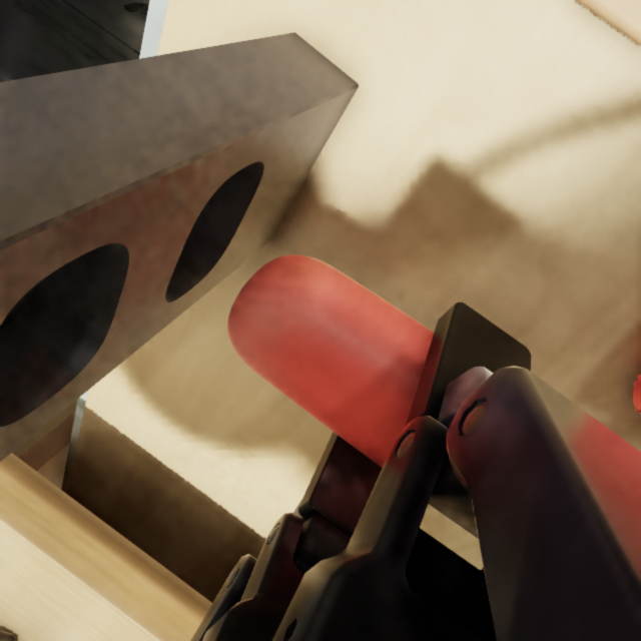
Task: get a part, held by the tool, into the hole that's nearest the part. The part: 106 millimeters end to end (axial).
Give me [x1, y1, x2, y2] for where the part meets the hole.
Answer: [30, 140, 420, 530]
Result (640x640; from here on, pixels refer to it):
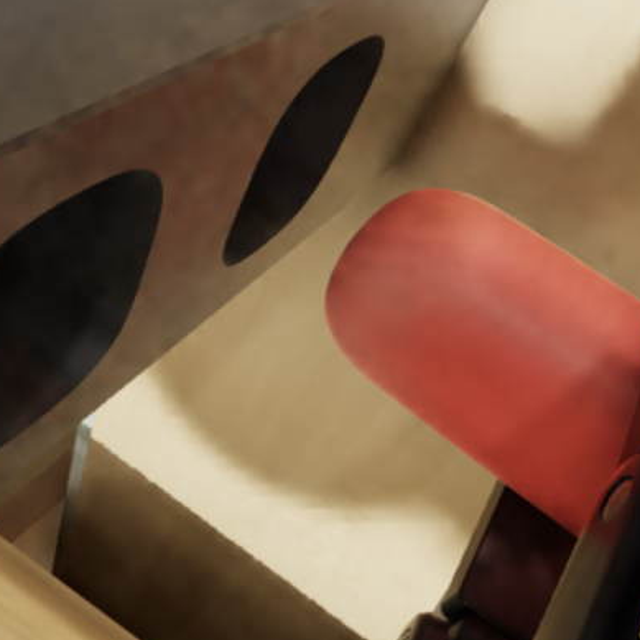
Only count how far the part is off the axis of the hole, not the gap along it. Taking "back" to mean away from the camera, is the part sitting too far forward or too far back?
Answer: too far back
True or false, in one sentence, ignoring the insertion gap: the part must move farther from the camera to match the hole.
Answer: False, it must not move farther from the camera.
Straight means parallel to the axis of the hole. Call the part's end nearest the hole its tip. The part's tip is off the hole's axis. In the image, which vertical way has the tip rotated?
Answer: Down
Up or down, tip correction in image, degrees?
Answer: Up 3°
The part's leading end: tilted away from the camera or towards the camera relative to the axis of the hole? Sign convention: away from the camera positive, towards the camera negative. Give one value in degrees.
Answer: -4
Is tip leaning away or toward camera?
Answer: toward
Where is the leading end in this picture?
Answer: (351, 241)
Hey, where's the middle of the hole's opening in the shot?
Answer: (301, 158)
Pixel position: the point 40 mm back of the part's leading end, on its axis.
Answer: (569, 397)
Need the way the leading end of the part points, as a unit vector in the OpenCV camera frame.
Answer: [-0.81, -0.58, -0.08]
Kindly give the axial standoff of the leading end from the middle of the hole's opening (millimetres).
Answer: 10.9 mm
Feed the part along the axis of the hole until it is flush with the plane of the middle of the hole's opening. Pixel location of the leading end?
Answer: (293, 194)
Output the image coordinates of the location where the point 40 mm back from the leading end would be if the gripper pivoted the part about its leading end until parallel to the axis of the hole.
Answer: (563, 411)
